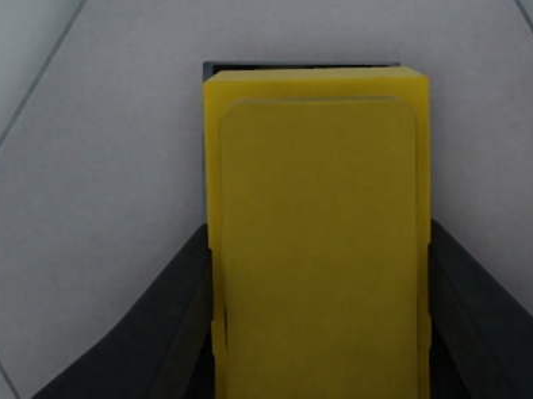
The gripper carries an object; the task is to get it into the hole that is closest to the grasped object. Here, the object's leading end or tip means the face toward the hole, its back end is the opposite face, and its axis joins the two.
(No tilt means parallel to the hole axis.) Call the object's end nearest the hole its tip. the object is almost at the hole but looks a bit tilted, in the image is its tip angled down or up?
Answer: its tip is angled up.
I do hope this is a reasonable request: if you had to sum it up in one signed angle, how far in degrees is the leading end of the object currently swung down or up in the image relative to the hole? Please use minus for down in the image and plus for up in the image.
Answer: +6.3°
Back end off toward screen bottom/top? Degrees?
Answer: Toward screen bottom, 6.3°
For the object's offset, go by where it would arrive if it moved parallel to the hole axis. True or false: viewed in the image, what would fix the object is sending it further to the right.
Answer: False
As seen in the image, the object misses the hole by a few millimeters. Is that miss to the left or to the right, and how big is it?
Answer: To the right, 2.8 mm
